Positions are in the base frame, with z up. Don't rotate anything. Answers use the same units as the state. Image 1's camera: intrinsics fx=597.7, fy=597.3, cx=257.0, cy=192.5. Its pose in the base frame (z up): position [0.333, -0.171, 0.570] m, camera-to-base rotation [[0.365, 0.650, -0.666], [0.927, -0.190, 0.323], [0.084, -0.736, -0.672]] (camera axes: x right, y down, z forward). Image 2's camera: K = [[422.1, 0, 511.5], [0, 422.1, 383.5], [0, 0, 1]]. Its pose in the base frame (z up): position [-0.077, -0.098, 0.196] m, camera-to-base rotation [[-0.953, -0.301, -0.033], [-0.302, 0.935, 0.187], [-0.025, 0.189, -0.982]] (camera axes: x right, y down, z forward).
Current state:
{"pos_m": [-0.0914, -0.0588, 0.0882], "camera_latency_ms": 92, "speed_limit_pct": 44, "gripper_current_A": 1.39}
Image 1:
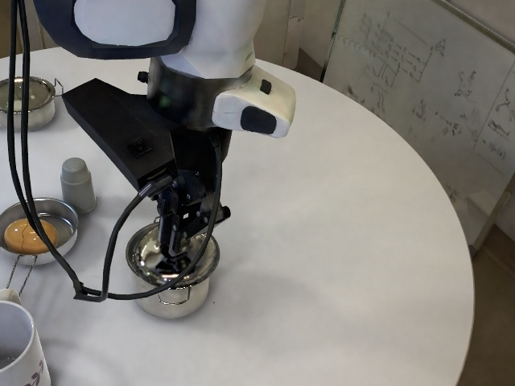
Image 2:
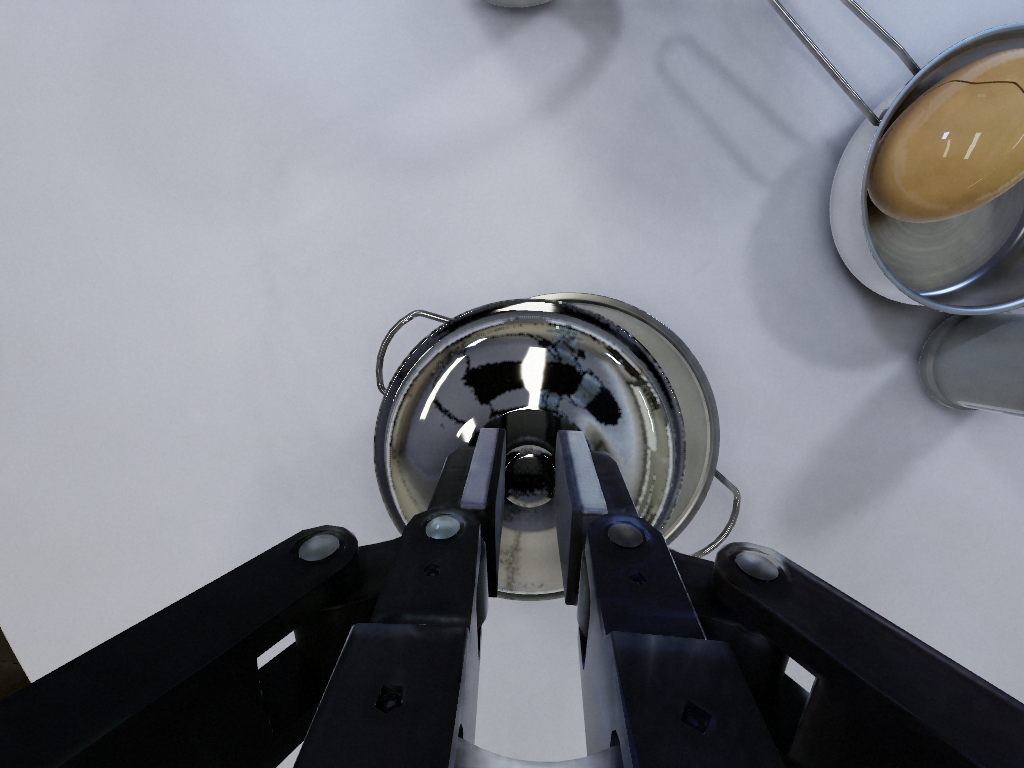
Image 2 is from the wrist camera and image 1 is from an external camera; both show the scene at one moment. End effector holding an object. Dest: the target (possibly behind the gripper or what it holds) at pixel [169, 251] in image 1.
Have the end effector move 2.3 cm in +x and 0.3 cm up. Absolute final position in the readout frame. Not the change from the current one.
[-0.0684, -0.0588, 0.0912]
